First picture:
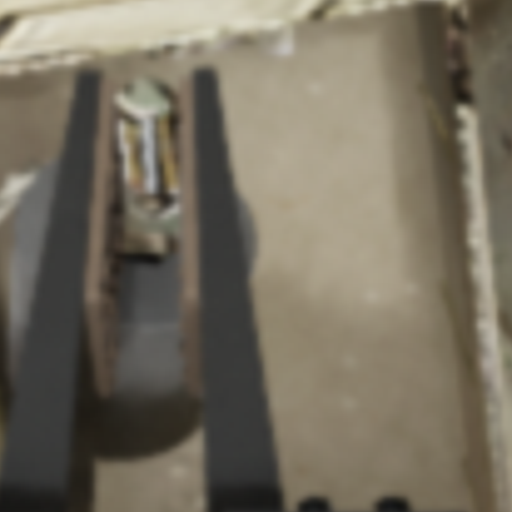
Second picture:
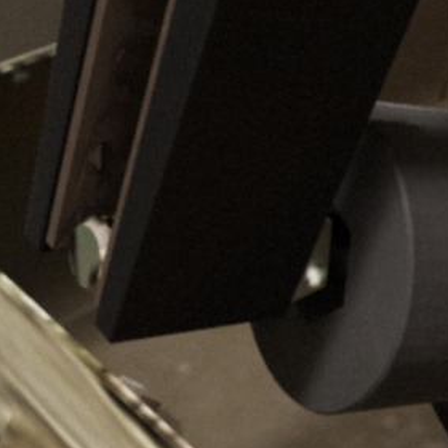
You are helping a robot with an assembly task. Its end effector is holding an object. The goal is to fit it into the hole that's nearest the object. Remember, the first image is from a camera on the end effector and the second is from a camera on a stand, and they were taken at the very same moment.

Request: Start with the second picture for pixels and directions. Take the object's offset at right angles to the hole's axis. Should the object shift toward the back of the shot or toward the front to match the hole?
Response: Toward the front
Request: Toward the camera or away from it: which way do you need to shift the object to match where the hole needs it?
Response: Toward
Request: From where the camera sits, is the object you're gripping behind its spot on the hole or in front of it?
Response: Behind
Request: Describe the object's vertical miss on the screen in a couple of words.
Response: Too far up
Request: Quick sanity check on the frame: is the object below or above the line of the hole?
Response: Above
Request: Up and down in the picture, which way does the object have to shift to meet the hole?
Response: Down
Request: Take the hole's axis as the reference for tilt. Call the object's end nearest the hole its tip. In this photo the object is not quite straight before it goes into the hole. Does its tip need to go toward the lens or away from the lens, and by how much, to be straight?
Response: Toward the lens, 9°
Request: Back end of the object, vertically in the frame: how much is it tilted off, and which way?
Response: 3°, down
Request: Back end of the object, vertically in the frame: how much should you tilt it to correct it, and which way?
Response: 3°, up
